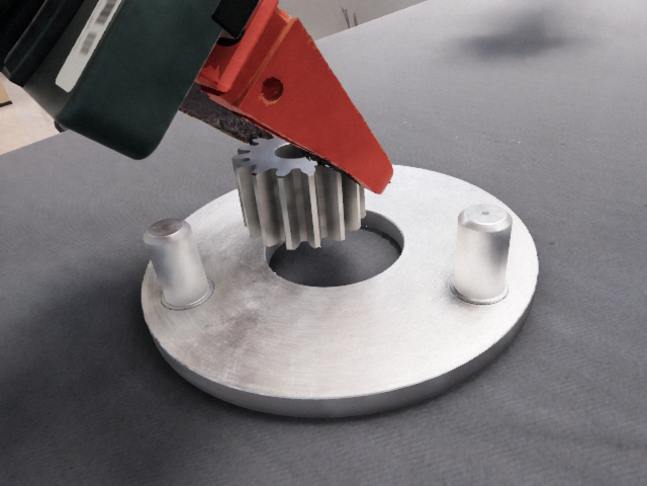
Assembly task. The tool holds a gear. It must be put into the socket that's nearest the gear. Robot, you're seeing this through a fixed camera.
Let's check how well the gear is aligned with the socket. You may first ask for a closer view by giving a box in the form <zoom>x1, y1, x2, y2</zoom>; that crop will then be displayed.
<zoom>130, 80, 450, 400</zoom>
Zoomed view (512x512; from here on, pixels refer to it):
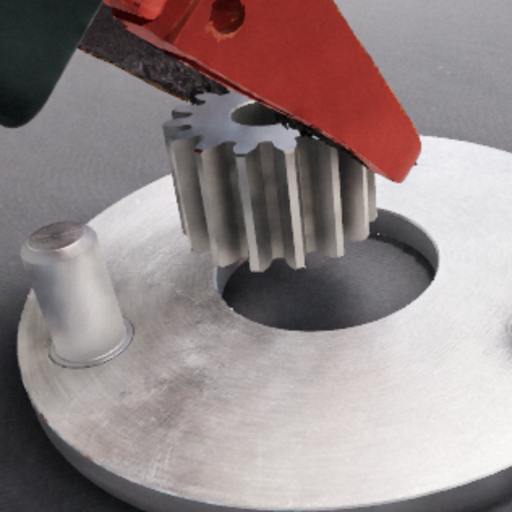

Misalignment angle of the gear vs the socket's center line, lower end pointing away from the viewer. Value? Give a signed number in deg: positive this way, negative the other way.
-1

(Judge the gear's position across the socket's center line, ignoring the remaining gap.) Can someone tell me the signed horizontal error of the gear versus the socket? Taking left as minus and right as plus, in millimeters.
-9 mm

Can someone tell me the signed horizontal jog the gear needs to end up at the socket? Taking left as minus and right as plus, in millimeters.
+9 mm

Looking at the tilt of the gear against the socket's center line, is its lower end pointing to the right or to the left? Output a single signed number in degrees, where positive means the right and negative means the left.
-2

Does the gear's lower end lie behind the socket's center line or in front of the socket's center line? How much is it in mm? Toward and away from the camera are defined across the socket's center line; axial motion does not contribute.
1 mm behind
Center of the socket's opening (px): (325, 260)
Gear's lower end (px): (279, 220)
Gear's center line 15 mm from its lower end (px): (272, 158)
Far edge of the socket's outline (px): (316, 206)
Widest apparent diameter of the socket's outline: 223 px
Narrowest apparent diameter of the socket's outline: 123 px

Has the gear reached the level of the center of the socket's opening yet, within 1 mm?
No
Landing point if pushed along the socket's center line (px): (286, 263)
